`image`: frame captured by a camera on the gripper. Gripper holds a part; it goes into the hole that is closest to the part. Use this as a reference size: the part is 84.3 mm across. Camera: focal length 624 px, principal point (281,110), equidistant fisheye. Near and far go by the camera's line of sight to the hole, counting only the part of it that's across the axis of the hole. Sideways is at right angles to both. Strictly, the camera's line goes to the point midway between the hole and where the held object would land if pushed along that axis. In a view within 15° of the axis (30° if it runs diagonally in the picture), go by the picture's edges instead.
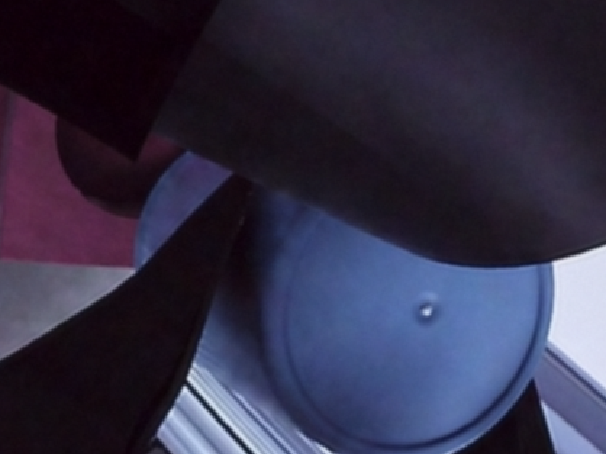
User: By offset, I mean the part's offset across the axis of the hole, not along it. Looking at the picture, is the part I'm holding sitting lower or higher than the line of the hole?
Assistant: lower
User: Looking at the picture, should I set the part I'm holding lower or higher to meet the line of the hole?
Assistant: higher
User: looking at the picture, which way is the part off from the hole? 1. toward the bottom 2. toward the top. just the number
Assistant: 1
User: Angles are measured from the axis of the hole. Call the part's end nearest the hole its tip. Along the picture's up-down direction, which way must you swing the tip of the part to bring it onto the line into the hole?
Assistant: Upward
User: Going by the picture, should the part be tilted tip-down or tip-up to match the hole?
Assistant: tip-up
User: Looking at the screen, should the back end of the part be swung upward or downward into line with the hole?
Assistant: downward
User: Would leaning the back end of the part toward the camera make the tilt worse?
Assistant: Yes
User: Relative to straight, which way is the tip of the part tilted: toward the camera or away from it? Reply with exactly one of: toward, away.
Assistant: away
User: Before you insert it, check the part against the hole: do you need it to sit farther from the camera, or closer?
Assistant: Closer
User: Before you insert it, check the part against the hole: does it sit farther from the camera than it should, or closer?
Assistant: Farther
